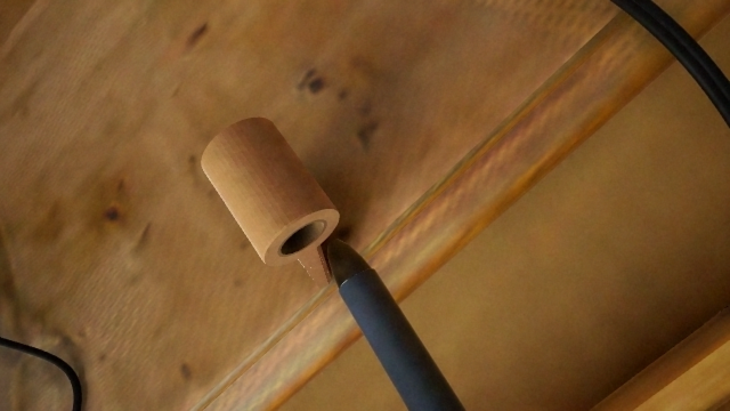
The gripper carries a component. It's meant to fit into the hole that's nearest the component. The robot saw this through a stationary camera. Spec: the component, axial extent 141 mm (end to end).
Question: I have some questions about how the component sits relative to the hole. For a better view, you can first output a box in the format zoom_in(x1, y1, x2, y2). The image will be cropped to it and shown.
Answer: zoom_in(250, 170, 430, 350)
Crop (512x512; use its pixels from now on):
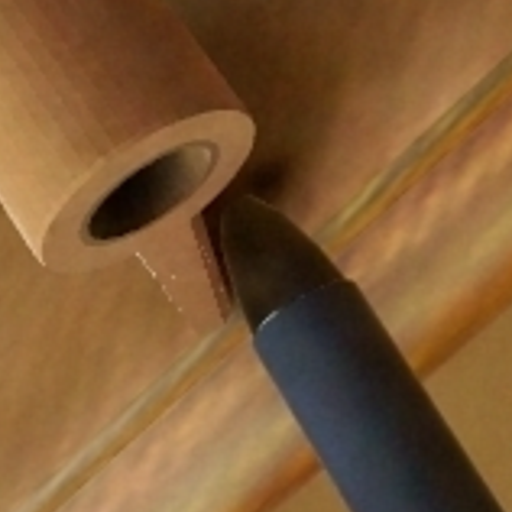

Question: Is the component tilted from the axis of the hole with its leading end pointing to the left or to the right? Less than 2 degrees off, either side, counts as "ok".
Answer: Right

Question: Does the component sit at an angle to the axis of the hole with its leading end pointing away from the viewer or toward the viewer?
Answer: Away

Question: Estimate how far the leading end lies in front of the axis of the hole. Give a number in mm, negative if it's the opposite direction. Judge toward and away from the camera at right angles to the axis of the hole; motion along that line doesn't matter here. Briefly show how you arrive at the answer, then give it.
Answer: Leading end at (236, 205), hole at (150, 193)
Gap along the axis ≈ 2.4 mm
Pushed straight in, it lands at (221, 184)
Its miss has a component of 33.3 px away from the viewer
Scale that way ≈ 4.29 px/mm
Offset = 33.3 / 4.29 = 7.8 mm
Final answer: -7.8
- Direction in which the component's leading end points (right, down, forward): [-0.49, -0.71, 0.51]
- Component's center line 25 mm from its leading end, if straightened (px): (404, 439)
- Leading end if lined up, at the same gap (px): (165, 215)
